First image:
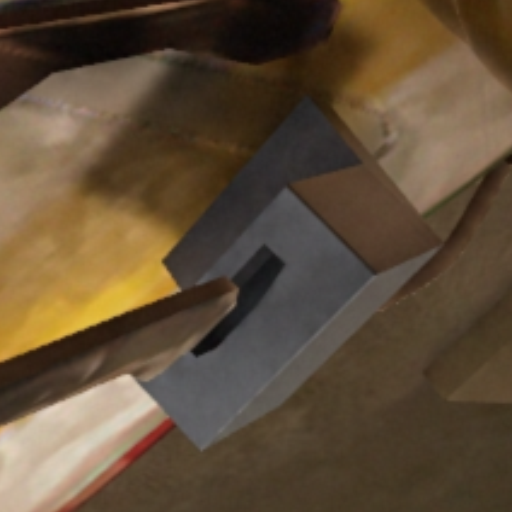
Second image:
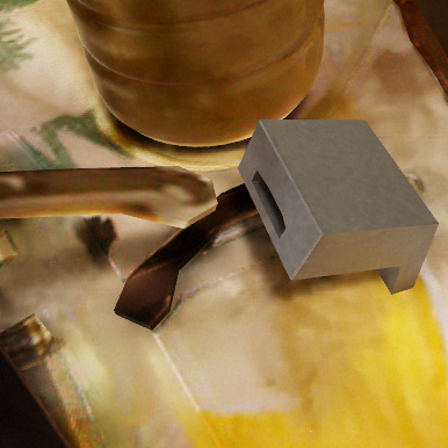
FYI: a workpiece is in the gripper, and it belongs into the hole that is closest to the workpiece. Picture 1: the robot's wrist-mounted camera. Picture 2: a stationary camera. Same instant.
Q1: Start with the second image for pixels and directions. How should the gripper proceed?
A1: Shift the workpiece 2.9 mm down in the image. Then slide it straight in.
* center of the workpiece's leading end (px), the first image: [212, 317]
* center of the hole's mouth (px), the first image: [232, 304]
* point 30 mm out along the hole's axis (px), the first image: [143, 340]
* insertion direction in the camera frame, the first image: [0.53, -0.21, 0.82]
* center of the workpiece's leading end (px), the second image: [215, 193]
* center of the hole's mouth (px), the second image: [268, 202]
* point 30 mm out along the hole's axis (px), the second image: [153, 209]
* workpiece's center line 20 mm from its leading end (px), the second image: [134, 197]
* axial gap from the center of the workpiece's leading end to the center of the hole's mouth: 14.2 mm
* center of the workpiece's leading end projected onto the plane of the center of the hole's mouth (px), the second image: [267, 190]
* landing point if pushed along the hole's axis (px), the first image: [251, 301]
